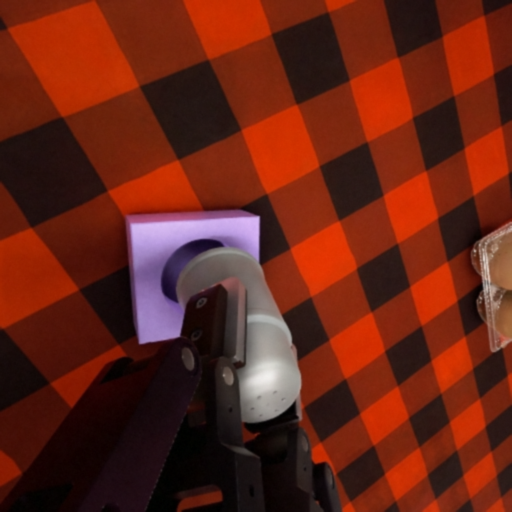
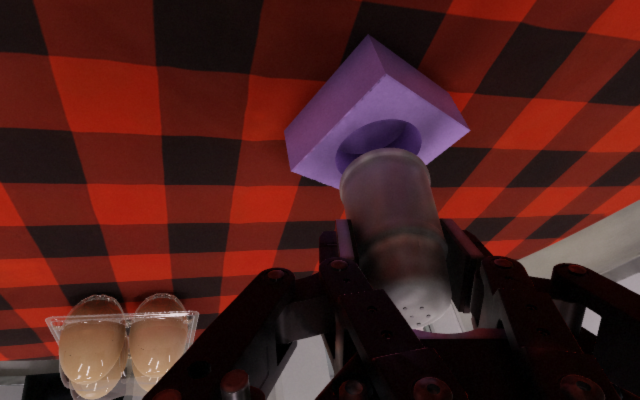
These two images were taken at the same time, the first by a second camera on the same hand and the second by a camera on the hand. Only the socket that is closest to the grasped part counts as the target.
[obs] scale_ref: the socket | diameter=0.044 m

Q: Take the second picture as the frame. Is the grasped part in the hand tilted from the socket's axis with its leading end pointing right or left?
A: Right

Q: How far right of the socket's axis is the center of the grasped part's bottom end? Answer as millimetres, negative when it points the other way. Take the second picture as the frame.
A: -2.6

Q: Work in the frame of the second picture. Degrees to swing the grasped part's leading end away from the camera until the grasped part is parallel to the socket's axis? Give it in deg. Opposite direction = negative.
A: -16

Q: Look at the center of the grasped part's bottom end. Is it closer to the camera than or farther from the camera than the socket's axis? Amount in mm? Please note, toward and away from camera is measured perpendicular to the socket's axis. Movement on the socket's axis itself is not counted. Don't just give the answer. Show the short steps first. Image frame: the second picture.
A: The second picture: leading end at (383, 184), socket at (378, 153)
The first picture: leading end at (220, 284), socket at (203, 279)
Let g be the gap along the axis, d the offset away from the second picture's camera, and s the offset to the right in the second picture
s ≈ -2.6 mm
In the second picture it looks 15.1 mm out along the axis: 0.77 g + 0.64 d + 0.01 s = 15.1
In the first picture it looks 4.5 mm across the axis (right is positive): 0.94 d - 0.34 s = 4.5
Solving: g = 16.4 mm, d = 3.8 mm
So: 3.8 mm farther
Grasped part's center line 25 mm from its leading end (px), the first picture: (233, 316)
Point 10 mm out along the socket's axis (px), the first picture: (208, 285)
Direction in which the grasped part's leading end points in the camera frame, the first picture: [-0.29, -0.49, 0.82]
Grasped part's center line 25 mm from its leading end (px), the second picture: (391, 220)
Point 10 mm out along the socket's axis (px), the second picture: (383, 168)
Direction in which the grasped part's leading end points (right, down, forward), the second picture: [-0.01, -0.64, 0.76]
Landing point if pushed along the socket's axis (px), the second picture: (375, 159)
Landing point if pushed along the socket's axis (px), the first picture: (211, 275)

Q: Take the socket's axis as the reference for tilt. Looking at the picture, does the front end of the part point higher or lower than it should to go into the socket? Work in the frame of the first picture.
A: higher

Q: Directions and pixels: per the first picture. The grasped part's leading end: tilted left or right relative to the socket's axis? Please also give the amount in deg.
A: 5° right

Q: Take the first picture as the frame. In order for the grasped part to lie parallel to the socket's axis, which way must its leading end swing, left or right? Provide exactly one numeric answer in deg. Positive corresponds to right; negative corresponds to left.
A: -5
